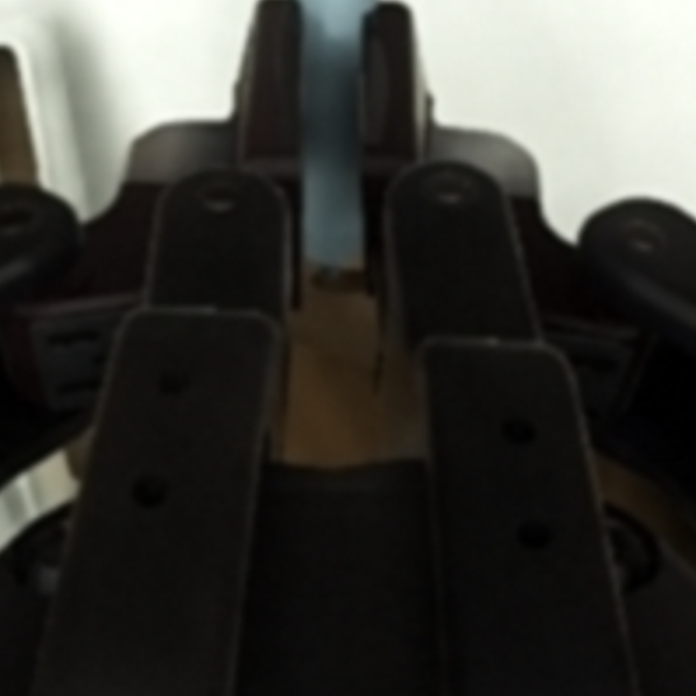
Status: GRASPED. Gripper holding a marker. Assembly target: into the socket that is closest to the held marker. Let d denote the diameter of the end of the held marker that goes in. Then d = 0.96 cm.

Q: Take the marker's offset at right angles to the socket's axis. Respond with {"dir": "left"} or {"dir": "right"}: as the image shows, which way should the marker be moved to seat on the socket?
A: {"dir": "right"}

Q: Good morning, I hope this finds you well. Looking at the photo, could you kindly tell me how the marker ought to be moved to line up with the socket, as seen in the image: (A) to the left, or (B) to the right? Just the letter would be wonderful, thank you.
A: B

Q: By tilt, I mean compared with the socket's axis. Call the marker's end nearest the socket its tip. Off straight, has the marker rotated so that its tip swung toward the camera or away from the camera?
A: Away from the camera

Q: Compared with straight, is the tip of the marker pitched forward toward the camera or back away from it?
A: The tip is pitched back away from the camera.
